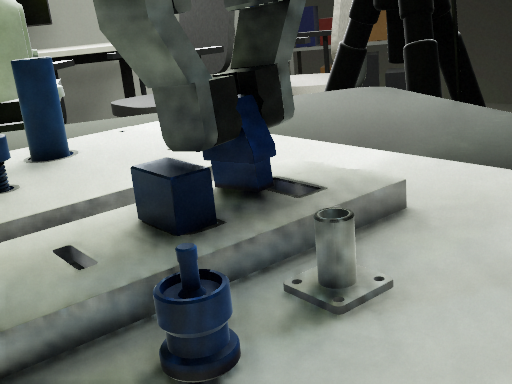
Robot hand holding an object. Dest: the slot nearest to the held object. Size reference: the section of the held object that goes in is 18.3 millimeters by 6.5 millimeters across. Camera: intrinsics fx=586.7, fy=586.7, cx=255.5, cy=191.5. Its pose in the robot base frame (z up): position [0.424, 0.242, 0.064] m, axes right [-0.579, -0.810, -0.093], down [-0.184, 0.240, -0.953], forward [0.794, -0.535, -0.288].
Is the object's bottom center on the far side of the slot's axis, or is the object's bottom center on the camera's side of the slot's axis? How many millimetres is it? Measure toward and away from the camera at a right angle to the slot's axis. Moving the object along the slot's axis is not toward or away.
Far side, 0.4 mm

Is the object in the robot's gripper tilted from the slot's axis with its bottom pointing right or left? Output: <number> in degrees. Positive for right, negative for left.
3

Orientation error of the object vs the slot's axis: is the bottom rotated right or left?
Right

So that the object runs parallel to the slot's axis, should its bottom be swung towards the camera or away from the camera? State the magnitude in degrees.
Away, 1 deg

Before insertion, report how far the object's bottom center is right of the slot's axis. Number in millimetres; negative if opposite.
-12.5

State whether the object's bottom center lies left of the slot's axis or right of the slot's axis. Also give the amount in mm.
Left, 12.5 mm

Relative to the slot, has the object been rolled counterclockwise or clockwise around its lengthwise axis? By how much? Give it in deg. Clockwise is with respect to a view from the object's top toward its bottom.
Counterclockwise, 9 deg

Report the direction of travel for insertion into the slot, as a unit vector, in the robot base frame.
[0.00, 0.00, -1.00]

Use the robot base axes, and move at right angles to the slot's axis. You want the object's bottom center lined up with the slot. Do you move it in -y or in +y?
-y

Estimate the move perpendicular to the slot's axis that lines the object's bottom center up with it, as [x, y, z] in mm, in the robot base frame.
[-7.5, -10.1, 0.0]
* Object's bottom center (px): (243,186)
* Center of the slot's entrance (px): (286,186)
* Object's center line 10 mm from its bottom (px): (238,153)
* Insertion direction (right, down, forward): [0.09, 0.95, 0.29]
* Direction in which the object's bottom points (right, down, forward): [0.15, 0.95, 0.27]
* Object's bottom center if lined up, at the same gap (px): (286,182)
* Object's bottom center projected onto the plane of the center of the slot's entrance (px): (244,189)
